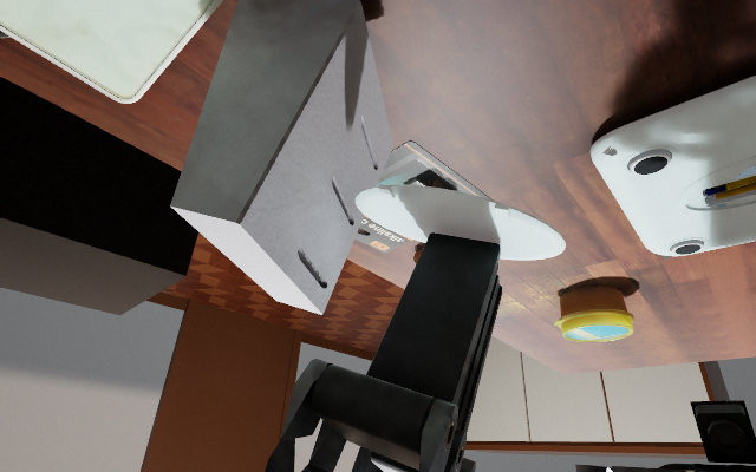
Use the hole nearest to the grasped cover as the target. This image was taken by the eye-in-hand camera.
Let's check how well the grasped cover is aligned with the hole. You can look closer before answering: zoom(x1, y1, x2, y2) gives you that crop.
zoom(270, 30, 610, 370)
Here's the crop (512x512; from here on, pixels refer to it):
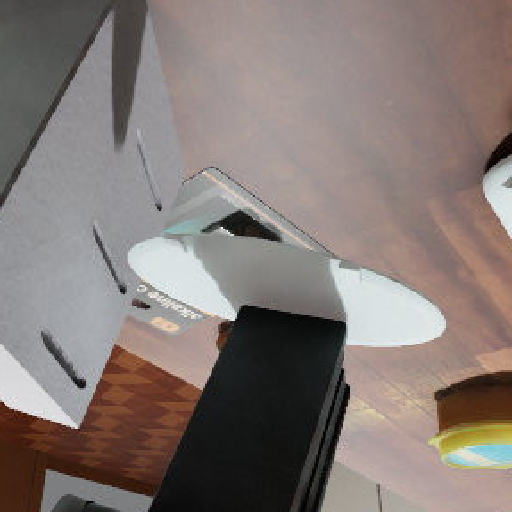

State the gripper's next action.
Tilt the grasped cover's rear end 6.1° to the far side, pivoting on its leading end. Shift the grasped cover 2.1 mm to the far side. Then slide it straight in.

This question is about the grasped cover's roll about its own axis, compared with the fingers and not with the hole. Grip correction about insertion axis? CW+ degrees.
+8.6°

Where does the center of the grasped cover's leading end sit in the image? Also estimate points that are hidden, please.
[130, 264]

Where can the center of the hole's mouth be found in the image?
[110, 261]

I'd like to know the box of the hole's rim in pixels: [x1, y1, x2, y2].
[93, 222, 125, 293]

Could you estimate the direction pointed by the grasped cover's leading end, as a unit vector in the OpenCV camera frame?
[-0.89, -0.20, 0.41]

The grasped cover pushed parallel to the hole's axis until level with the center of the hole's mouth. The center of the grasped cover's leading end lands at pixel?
[107, 259]

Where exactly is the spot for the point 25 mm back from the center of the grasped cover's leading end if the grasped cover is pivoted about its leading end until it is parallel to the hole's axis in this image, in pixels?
[233, 286]
